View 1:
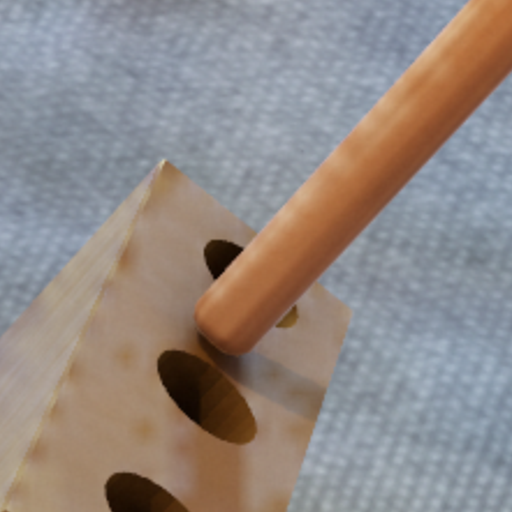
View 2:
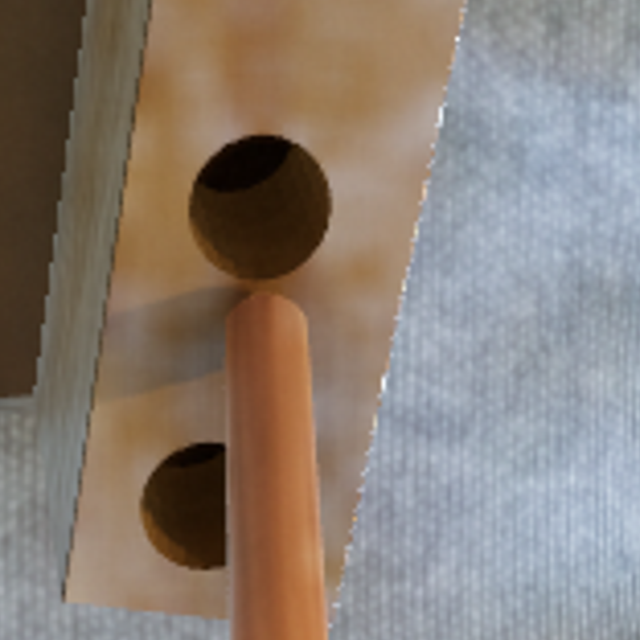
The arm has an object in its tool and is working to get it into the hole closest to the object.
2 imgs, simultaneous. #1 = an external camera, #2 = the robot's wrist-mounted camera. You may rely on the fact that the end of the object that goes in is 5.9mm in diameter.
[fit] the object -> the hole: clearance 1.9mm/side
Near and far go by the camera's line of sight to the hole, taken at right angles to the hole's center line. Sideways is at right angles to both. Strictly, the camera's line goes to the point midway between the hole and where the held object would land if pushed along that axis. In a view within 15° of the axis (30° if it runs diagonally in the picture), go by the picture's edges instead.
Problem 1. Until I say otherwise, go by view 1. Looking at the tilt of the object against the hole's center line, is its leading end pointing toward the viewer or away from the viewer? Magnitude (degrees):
Toward, 16°

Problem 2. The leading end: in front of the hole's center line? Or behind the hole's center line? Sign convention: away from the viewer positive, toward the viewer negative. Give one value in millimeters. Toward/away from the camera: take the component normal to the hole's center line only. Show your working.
View 1: leading end at x=212, y=339, hole at x=207, y=396
View 2: leading end at x=265, y=319, hole at x=260, y=209
Let g be the gap along the axis, d the offset away from view 1's camera, and s the offset to the right in view 1
s ≈ -2.7 mm
In view 1 it looks 3.5 mm out along the axis: 0.9 g + 0.43 d = 3.5
In view 2 it looks -2.1 mm across the axis (right is positive): -0.63 d - 0.77 s = -2.1
Solving: g = 0.7 mm, d = 6.6 mm
Final answer: 6.6

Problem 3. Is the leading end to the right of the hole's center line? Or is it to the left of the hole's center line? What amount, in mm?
Left, 2.7 mm

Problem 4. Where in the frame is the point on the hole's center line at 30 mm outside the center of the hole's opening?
x=457, y=130

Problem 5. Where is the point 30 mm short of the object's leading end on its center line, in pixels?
x=473, y=55

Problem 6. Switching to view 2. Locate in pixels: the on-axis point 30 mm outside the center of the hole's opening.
x=318, y=379

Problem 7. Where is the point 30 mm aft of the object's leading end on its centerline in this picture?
x=277, y=614

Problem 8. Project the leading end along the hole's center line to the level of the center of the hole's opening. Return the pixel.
x=264, y=315

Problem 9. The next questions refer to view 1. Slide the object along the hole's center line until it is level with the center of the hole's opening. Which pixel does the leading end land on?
x=206, y=345
